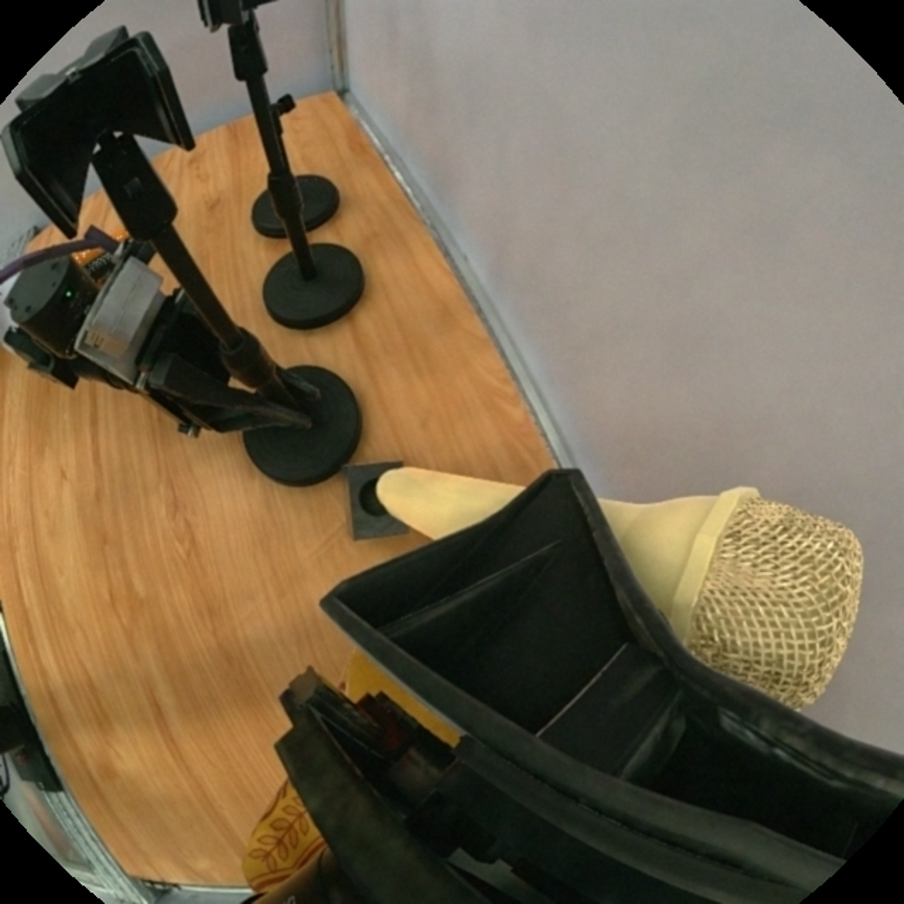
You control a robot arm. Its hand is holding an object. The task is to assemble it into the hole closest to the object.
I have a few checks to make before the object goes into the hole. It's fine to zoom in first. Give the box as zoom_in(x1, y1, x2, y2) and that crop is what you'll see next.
zoom_in(330, 400, 480, 550)
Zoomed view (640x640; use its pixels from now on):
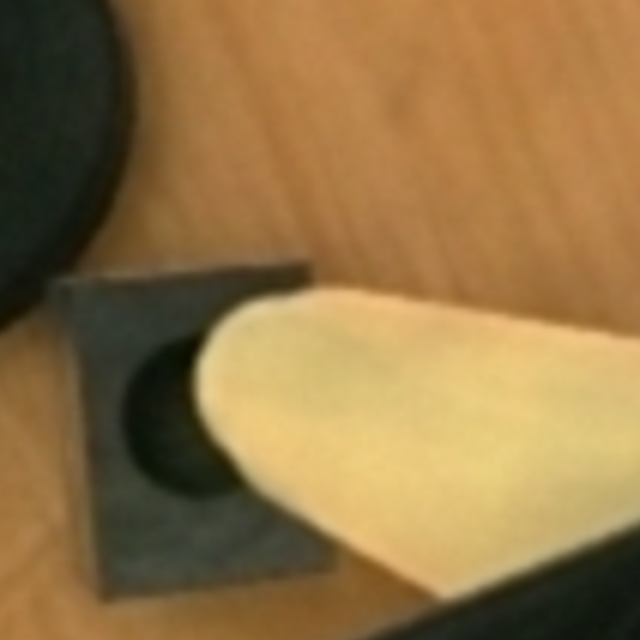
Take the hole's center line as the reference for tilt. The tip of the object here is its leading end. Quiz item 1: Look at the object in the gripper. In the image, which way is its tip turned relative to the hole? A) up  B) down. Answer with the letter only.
A
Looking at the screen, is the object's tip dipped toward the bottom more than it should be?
No
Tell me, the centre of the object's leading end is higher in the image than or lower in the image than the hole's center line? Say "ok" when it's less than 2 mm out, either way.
higher
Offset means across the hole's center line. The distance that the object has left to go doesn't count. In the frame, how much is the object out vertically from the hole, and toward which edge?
8 mm, toward the top edge
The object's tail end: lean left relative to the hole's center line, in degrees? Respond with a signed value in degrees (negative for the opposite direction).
-4
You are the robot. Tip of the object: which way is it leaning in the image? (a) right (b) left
b
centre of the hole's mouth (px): (202,417)
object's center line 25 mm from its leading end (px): (340,405)
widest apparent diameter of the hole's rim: 164 px
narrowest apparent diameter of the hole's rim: 158 px
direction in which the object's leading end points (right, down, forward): [-0.49, -0.05, 0.87]
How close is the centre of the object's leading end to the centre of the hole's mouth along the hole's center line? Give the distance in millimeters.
Can't tell exactly from nearly end-on: probably 9 to 38 mm. A look from the side would settle it.
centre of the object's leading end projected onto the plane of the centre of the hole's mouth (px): (219,369)
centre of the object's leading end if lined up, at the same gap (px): (255,434)
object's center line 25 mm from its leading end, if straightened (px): (326,391)
